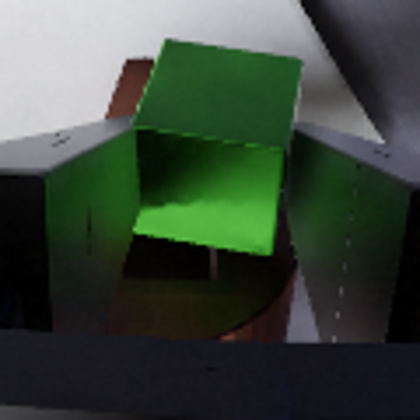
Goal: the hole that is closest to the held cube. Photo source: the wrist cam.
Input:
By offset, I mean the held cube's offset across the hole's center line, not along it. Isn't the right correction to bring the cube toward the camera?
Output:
Yes

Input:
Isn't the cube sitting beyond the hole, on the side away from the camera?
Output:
Yes

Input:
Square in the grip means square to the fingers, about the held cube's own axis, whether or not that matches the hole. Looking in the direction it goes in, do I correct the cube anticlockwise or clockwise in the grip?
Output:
anticlockwise

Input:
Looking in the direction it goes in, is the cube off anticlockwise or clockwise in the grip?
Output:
clockwise

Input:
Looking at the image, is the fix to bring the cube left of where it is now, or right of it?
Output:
The fix is to bring it left.

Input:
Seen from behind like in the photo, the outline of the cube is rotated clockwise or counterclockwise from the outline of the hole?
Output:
clockwise
